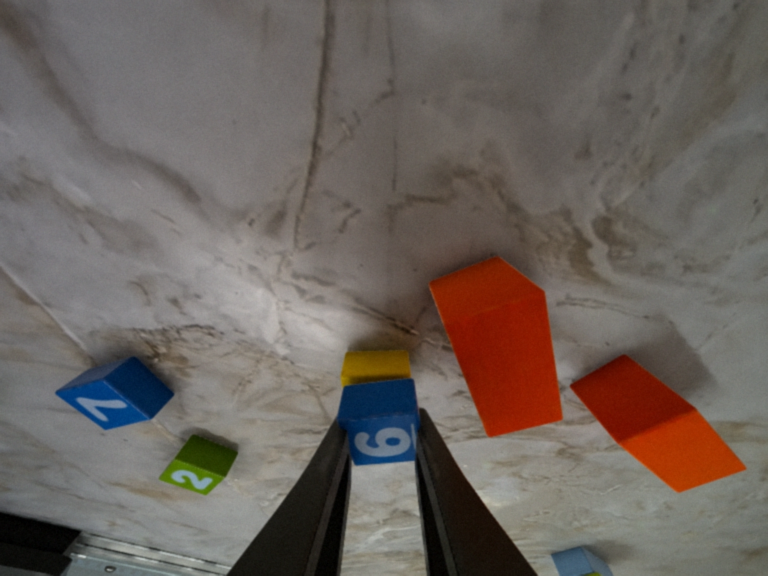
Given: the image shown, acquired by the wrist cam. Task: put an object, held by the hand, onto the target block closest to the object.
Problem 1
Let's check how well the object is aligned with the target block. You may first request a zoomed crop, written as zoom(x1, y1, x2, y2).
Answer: zoom(300, 290, 470, 460)
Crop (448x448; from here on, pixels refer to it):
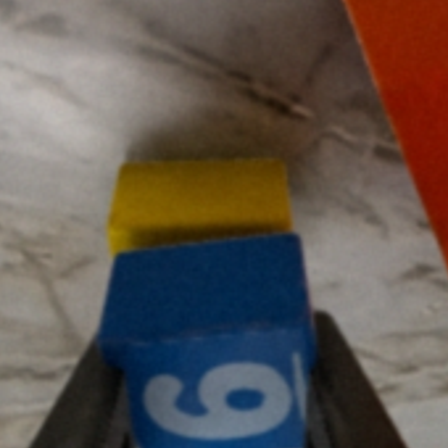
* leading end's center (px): [221, 302]
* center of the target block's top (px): [202, 289]
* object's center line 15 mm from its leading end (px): [219, 400]
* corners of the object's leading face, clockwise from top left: [112, 248], [299, 226], [320, 351], [153, 367]
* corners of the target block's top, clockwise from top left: [103, 228], [292, 224], [289, 343], [123, 346]
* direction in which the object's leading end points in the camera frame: [0.02, -0.43, 0.90]
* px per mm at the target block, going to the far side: 4.2
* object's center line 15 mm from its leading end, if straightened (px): [220, 402]
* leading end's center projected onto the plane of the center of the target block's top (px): [221, 283]
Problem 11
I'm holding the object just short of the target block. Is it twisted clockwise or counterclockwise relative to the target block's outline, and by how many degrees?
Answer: Counterclockwise, 8 degrees.
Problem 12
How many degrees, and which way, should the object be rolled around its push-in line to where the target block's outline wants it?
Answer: 8° clockwise.
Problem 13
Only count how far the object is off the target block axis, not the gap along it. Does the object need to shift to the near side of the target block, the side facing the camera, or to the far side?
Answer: far
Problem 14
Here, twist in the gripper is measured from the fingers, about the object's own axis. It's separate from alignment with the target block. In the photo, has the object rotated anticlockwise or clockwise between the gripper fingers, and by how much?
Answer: It has rotated 9° anticlockwise between the fingers.
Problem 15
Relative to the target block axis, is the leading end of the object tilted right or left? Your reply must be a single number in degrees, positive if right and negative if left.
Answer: 1
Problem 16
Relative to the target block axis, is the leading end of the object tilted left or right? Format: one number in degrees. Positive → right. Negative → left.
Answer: 1
